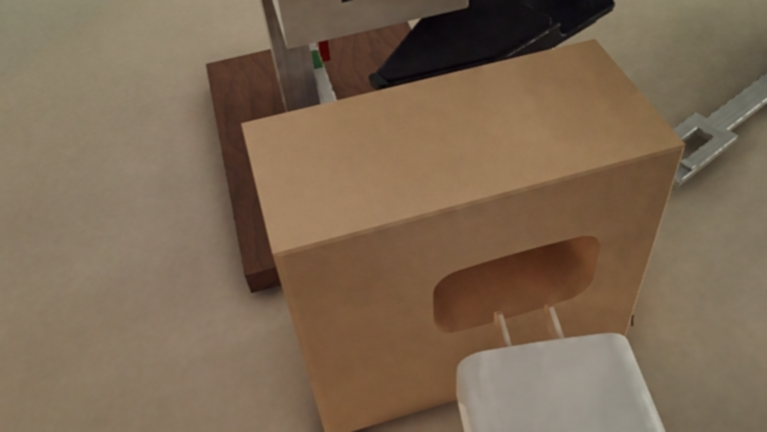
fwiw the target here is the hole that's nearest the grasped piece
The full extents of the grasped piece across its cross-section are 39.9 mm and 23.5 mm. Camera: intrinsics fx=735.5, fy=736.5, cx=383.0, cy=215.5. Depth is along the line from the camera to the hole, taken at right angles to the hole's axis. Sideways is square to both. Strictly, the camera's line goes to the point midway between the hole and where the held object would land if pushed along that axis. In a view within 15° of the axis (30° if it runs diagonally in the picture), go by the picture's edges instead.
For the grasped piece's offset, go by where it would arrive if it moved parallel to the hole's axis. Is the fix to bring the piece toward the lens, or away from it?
Toward the lens, 7.1 mm.
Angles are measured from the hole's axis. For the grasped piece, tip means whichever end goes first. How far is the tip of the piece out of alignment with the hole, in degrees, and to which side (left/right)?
8.2 degrees, right
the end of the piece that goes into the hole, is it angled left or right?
right
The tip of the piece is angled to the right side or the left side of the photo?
It is angled to the right side.
